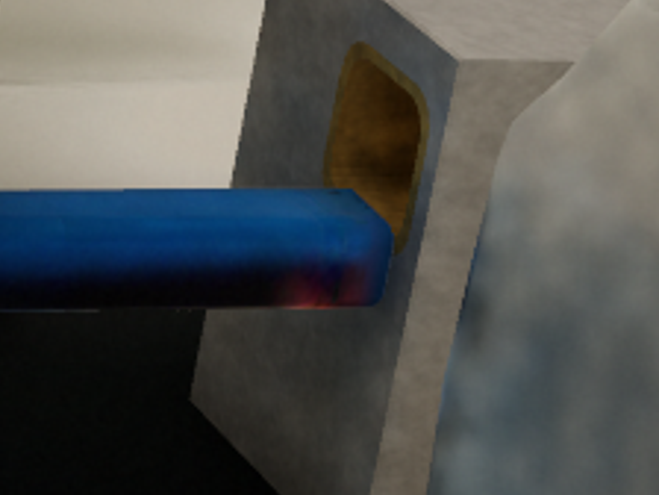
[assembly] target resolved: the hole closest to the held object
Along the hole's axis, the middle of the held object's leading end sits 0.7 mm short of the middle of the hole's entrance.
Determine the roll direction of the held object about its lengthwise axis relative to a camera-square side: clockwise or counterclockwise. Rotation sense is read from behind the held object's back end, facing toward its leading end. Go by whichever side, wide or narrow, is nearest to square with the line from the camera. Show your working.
Across its leading end, its midline runs from (364, 288) to (381, 204)
Square to the camera, that would run from (373, 292) to (372, 201)
So it's rolled about 24° clockwise
=> Clockwise

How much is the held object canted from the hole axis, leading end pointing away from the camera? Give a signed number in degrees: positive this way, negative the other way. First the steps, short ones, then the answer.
Leading end at (372, 246)
30 mm back along its center line: (141, 249)
If it were straight, that would be at (140, 248)
The difference has a component of 1.8 px closer to the camera
At about 3.84 px/mm, that's 1.8 / 3.84 = 0.5 mm
Its back end leans asin(0.5 / 30) = 1° that way, so its leading end points farther from the camera
=> 1

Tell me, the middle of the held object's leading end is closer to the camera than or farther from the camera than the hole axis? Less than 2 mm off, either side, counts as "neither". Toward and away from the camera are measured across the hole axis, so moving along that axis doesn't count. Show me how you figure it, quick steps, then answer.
Leading end at (372, 246), hole at (375, 145)
Gap along the axis ≈ 0.7 mm
Pushed straight in, it lands at (378, 246)
Its miss has a component of 2.1 px closer to the camera
Scale that way ≈ 4.13 px/mm
Offset = 2.1 / 4.13 = 0.5 mm
=> neither

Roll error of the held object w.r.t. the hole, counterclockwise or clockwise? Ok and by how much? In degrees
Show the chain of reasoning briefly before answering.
Across its leading end, its midline runs from (364, 288) to (381, 204)
Matched to the hole, that would run from (364, 288) to (381, 204)
So it's rolled about 0°
=> 0 degrees

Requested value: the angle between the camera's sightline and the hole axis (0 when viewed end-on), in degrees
61 degrees

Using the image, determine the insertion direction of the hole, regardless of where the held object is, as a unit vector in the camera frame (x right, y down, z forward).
[0.90, 0.01, 0.43]

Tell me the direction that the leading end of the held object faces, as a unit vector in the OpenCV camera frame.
[0.89, 0.01, 0.45]
